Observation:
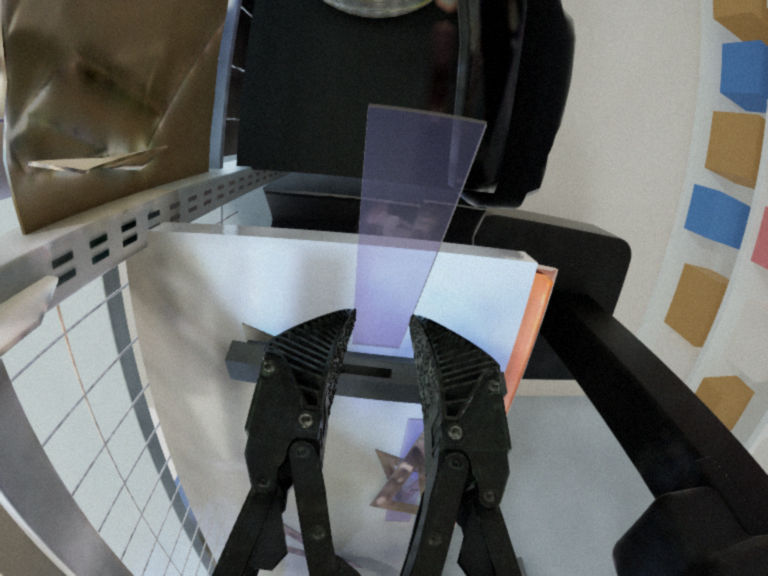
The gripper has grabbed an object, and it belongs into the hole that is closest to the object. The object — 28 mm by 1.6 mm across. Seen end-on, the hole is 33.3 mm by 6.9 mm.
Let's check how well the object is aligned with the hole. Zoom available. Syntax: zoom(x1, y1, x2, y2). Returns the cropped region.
zoom(250, 150, 480, 380)
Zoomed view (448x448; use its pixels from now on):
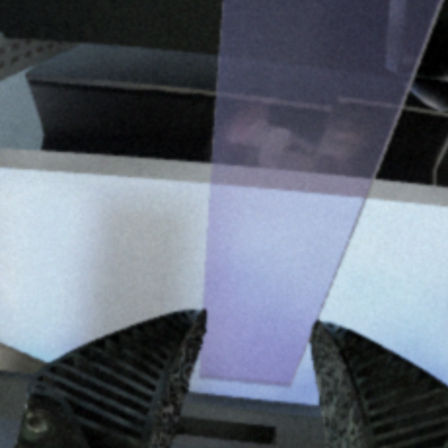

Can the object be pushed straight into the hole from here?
Not yet. Tilt the object's tail end 19° away from the camera, pivoting on its leading end. Shift the object 4.0 mm left and 12.2 mm towards the camera. Then slide it straight in.

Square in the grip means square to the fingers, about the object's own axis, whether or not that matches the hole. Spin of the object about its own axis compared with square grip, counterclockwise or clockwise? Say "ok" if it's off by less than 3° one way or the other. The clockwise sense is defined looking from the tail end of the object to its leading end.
ok
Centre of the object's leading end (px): (244, 380)
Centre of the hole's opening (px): (222, 430)
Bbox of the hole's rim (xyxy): [166, 414, 276, 445]
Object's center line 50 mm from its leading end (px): (260, 313)
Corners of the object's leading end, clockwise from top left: (199, 373), (290, 382), (290, 387), (198, 378)
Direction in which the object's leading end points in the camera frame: [-0.10, 0.47, 0.88]
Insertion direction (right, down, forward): [-0.14, 0.73, 0.67]
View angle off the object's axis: 20°
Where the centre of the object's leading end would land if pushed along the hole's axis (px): (240, 401)
